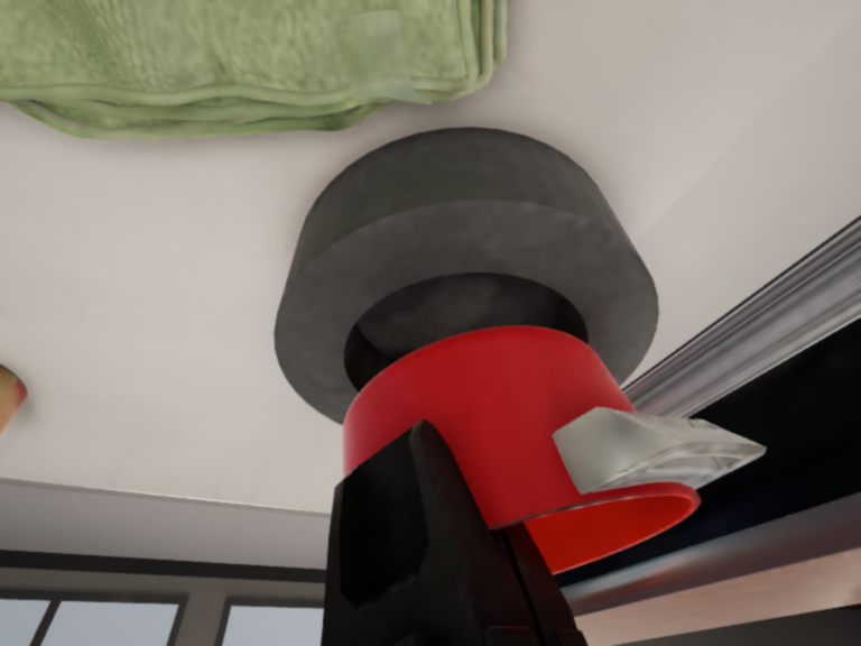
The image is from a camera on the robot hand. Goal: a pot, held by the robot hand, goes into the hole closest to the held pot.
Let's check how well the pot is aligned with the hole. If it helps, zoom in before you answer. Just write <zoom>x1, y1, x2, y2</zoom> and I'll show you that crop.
<zoom>210, 90, 690, 570</zoom>
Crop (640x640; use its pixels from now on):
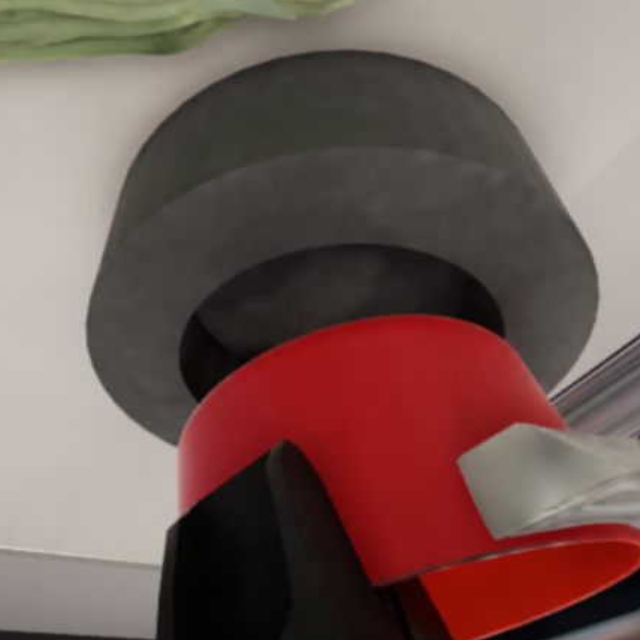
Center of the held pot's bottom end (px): (347, 412)
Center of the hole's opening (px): (340, 365)
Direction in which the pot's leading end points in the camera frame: [-0.21, -0.75, 0.62]
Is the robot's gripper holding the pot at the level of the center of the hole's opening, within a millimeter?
No
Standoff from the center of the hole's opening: 17.5 mm
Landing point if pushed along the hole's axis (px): (340, 354)
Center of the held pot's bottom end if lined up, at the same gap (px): (347, 423)
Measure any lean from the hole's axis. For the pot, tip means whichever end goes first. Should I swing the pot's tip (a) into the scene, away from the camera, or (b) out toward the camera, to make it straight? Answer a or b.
a
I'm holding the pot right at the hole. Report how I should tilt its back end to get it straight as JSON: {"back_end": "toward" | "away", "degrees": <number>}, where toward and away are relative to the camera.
{"back_end": "toward", "degrees": 4}
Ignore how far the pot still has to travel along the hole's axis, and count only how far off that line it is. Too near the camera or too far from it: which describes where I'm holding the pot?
Too near the camera.
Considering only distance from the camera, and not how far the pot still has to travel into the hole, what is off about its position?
It is too close to the camera
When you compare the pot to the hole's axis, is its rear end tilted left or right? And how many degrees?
Right, 10°
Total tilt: 10°
